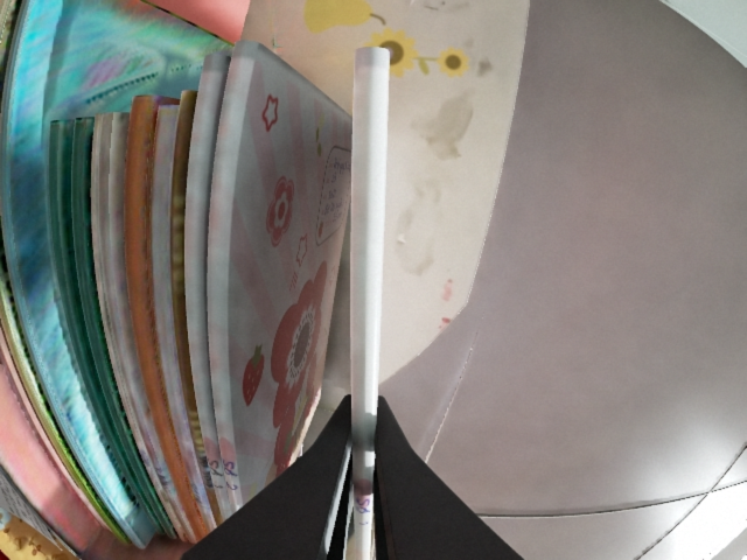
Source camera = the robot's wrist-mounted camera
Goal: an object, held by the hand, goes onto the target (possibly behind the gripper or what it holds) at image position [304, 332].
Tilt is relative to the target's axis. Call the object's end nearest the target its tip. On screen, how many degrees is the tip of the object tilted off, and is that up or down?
11°, down
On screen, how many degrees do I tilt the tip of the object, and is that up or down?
11°, up
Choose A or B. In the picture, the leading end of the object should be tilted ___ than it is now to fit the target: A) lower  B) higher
B
